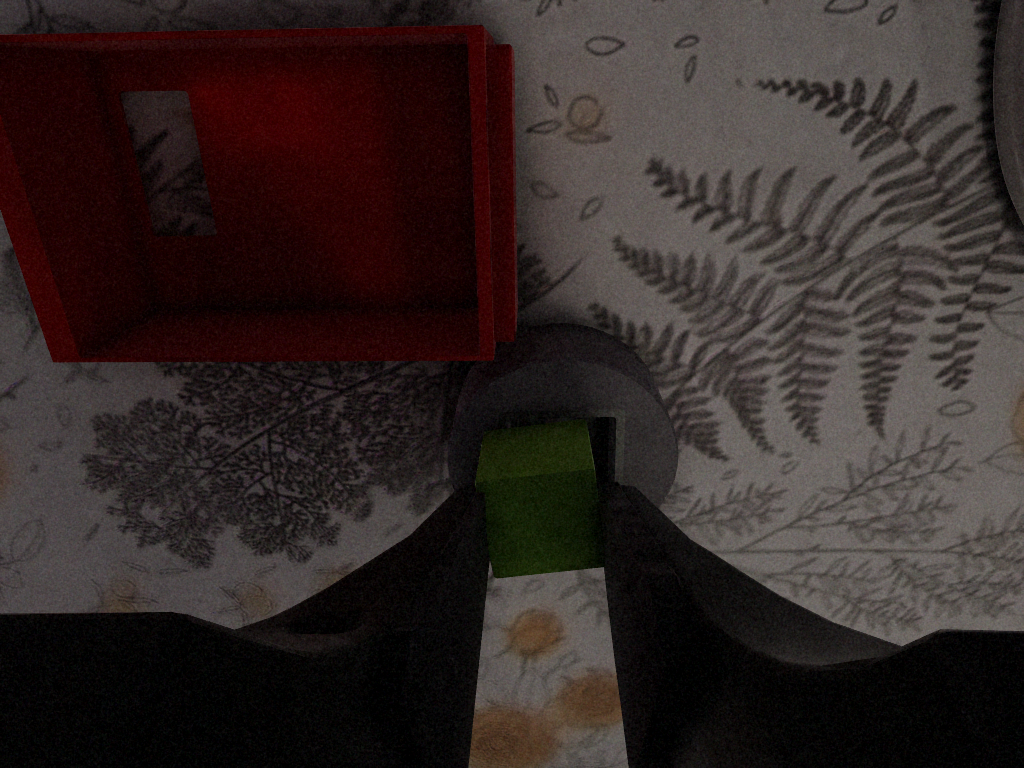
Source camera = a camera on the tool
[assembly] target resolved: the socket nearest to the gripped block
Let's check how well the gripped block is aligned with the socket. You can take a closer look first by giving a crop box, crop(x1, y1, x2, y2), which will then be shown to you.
crop(450, 320, 710, 580)
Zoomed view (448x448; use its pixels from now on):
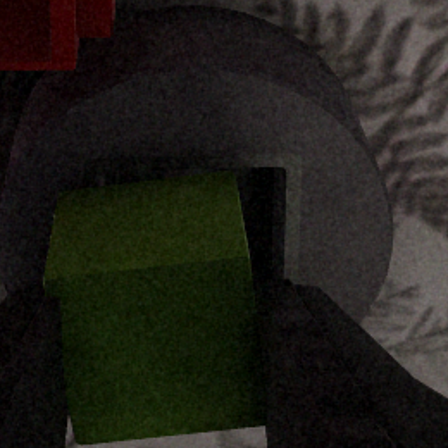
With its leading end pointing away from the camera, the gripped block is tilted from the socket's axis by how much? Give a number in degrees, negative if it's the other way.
4
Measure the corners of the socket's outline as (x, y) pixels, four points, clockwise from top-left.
[98, 171], [286, 166], [282, 322], [106, 325]
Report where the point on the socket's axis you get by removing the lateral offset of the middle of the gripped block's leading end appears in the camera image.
[193, 255]
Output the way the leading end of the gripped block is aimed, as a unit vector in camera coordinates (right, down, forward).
[0.03, -0.37, 0.93]
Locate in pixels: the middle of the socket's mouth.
[193, 249]
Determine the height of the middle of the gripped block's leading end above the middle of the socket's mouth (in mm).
2 mm
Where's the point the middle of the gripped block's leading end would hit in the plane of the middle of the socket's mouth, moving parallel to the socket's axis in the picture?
[156, 250]
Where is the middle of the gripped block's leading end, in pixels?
[157, 256]
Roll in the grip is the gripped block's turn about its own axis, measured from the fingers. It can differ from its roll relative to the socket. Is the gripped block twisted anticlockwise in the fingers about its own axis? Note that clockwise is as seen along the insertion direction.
Yes
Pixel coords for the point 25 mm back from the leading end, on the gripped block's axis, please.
[158, 355]
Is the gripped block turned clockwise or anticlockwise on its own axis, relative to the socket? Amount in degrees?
Anticlockwise, 6 deg
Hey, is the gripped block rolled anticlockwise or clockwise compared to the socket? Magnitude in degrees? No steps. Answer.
Anticlockwise, 6 deg
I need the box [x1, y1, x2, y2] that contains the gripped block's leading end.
[56, 166, 253, 340]
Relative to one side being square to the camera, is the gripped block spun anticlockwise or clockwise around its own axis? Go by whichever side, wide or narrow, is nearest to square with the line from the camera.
Anticlockwise
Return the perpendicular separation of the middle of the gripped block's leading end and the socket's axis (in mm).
5 mm
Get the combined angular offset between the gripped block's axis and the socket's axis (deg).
4 deg
